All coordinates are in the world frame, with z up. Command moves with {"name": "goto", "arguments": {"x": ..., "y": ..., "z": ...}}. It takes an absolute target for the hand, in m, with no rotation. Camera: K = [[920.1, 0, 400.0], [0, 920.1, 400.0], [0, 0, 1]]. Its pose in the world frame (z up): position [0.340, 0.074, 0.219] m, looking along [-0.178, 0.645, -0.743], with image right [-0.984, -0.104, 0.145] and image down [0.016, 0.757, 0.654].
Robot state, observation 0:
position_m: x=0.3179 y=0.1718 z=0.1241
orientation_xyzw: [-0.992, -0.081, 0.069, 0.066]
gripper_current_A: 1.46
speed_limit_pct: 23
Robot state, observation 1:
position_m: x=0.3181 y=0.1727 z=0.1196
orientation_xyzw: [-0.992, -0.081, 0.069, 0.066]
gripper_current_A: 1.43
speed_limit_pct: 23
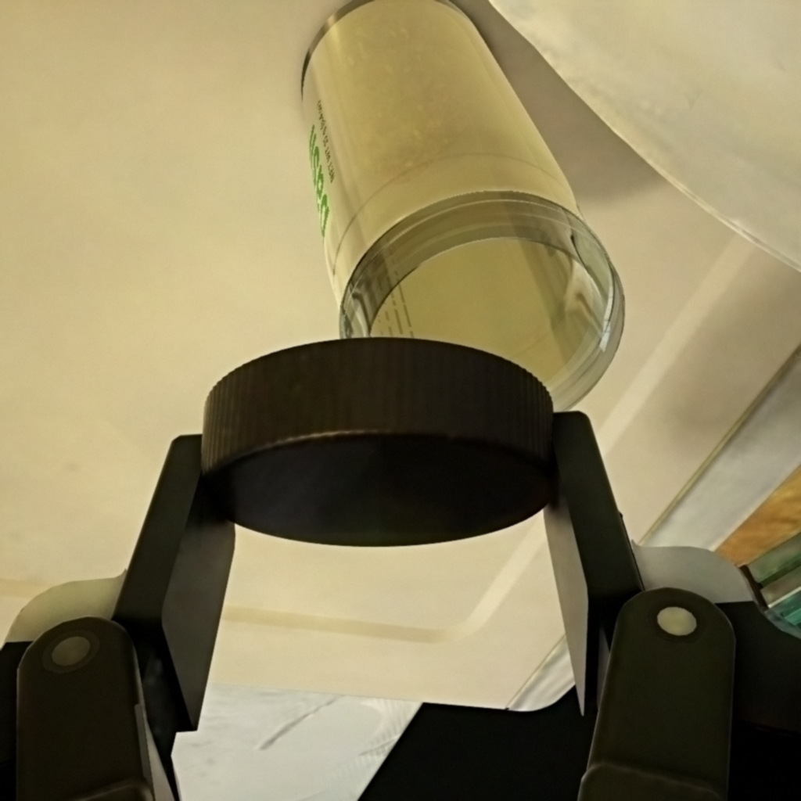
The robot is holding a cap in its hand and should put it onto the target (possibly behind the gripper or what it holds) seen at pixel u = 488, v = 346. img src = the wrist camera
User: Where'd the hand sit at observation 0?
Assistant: x=0.3179 y=0.1718 z=0.1241
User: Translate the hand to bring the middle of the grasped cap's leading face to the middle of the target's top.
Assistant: {"name": "goto", "arguments": {"x": 0.2995, "y": 0.1683, "z": 0.1081}}
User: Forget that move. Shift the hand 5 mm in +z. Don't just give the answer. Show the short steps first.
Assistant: Now at x=0.3181 y=0.1727 z=0.1196
Move by x=0.0000 y=0.0000 z=0.0050
x: 0.3181 + 0.0000 = 0.3181
y: 0.1727 + 0.0000 = 0.1727
z: 0.1196 + 0.0050 = 0.1246
Final answer: {"name": "goto", "arguments": {"x": 0.3181, "y": 0.1727, "z": 0.1246}}
